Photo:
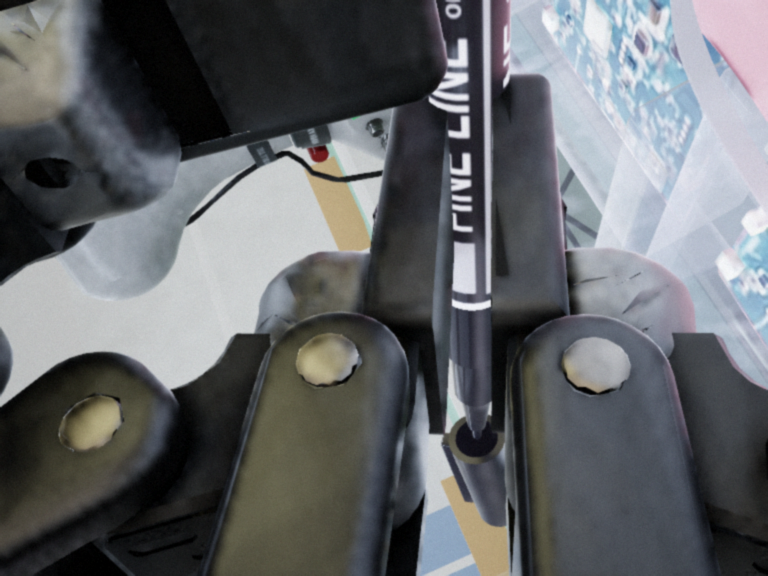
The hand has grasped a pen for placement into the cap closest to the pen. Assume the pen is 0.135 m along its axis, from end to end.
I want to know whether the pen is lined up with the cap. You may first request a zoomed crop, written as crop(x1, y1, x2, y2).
crop(410, 330, 570, 490)
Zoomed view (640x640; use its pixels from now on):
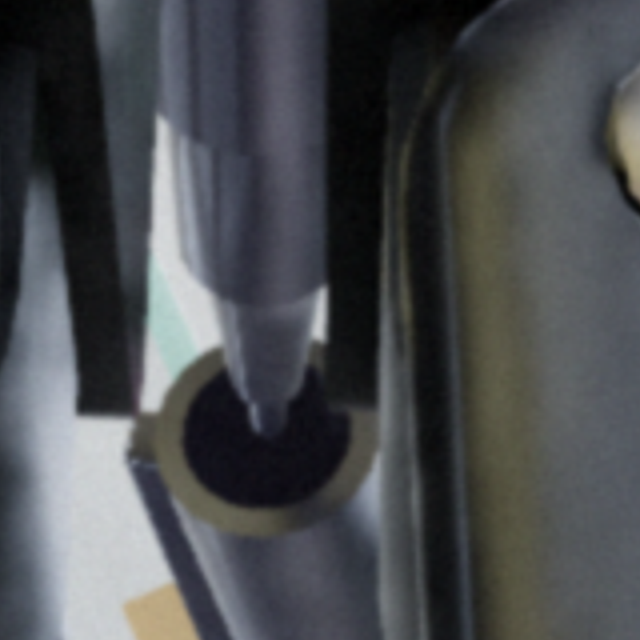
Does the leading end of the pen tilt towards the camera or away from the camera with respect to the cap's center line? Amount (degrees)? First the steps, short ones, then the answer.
Leading end at (268, 433)
20 mm back along its center line: (260, 164)
If it were straight, that would be at (192, 202)
The difference has a component of 19.1 px away from the camera
At about 19.92 px/mm, that's 19.1 / 19.92 = 1.0 mm
Its tail end leans asin(1.0 / 20) = 3° that way, so its leading end points towards the camera
Final answer: 3 deg towards
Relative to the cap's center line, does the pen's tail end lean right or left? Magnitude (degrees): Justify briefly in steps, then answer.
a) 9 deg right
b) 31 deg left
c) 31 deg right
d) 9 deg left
Leading end at (268, 433)
20 mm back along its center line: (260, 164)
If it were straight, that would be at (192, 202)
The difference has a component of 77.6 px right
At about 23.92 px/mm, that's 77.6 / 23.92 = 3.2 mm
Its tail end leans asin(3.2 / 20) = 9° that way, so its leading end points left
Final answer: a
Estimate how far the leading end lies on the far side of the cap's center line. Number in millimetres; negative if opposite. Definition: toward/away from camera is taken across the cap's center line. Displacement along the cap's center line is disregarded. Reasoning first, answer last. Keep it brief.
Leading end at (268, 433), cap at (266, 431)
Gap along the axis ≈ 2.8 mm
Pushed straight in, it lands at (278, 461)
Its miss has a component of 32.1 px towards the camera
Scale that way ≈ 18.78 px/mm
Offset = 32.1 / 18.78 = 1.7 mm
Final answer: -1.7
